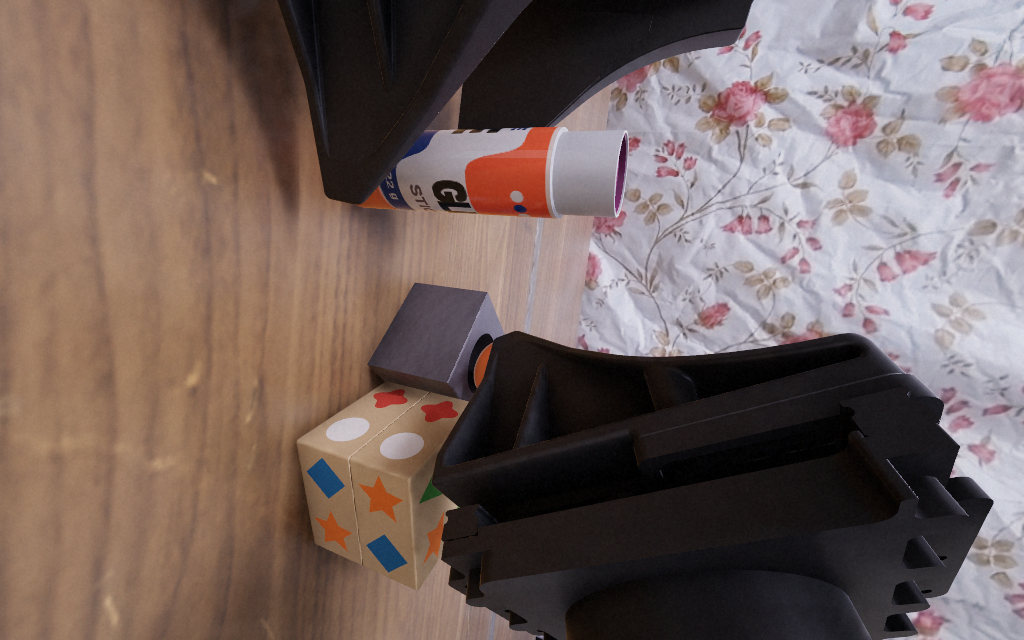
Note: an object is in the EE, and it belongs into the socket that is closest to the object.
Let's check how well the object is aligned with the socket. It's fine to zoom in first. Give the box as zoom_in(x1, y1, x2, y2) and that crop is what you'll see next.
zoom_in(430, 300, 550, 420)
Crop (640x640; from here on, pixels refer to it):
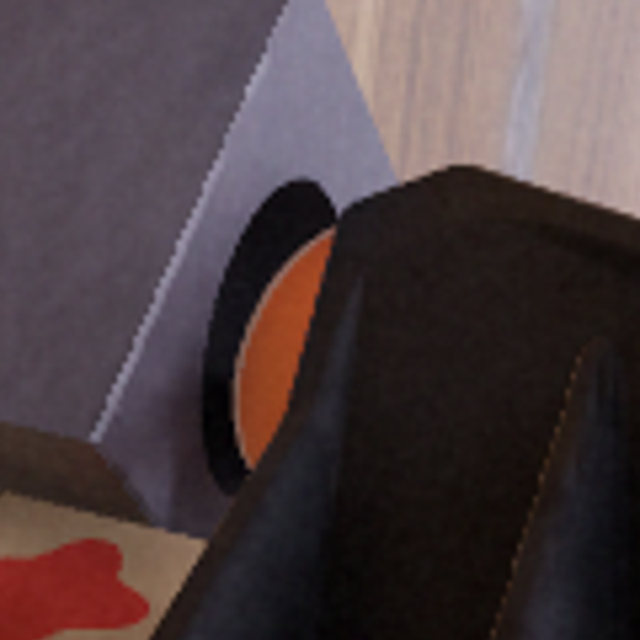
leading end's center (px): [362, 367]
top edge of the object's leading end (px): [407, 216]
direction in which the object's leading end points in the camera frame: [-0.64, -0.17, 0.75]
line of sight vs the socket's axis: 67 degrees
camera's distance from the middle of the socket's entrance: 18.3 cm
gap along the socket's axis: 8.3 mm
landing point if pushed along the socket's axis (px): [276, 349]
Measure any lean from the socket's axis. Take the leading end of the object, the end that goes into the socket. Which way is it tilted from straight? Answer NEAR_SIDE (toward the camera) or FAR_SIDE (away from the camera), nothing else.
FAR_SIDE
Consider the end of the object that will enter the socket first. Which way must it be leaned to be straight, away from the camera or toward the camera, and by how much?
Toward the camera, 28°
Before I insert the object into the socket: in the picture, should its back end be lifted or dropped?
Lifted
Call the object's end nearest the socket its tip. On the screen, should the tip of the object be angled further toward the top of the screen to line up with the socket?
No
